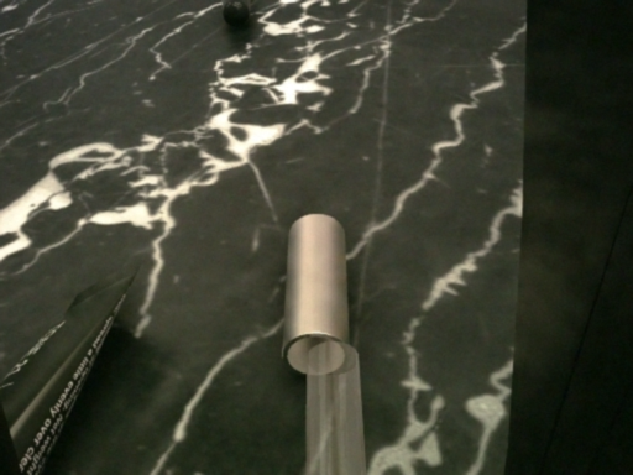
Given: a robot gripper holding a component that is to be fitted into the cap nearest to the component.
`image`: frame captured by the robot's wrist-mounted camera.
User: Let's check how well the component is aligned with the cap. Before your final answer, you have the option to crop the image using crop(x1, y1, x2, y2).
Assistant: crop(230, 285, 420, 475)
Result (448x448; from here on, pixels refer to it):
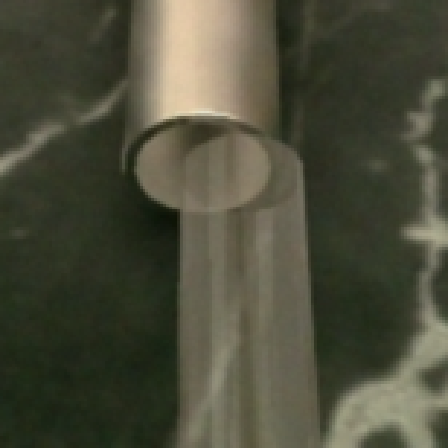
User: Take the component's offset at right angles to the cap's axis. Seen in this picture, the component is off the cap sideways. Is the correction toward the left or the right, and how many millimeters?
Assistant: Toward the left, 3 mm
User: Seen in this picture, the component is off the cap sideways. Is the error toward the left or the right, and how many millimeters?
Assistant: Toward the right, 3 mm
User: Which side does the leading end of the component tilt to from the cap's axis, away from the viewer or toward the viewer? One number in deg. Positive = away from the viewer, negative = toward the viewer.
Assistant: -1
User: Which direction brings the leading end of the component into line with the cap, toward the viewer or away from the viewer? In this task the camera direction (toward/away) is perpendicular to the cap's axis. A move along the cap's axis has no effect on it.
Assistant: away
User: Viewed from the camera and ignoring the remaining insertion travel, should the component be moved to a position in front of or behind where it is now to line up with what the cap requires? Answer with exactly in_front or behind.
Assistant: behind
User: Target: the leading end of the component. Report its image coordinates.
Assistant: (242, 173)
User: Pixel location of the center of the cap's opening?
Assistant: (202, 168)
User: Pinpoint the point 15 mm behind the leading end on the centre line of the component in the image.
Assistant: (245, 322)
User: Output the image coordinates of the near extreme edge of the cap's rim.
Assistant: (201, 122)
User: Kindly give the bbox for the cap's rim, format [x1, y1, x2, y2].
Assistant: [135, 123, 269, 212]
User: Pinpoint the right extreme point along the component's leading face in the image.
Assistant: (303, 173)
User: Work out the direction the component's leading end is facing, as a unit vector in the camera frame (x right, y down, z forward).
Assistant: [0.00, -0.66, 0.76]
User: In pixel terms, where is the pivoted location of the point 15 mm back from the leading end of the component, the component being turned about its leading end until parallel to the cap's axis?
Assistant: (244, 319)
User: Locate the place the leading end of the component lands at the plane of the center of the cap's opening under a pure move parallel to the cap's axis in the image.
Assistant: (241, 149)
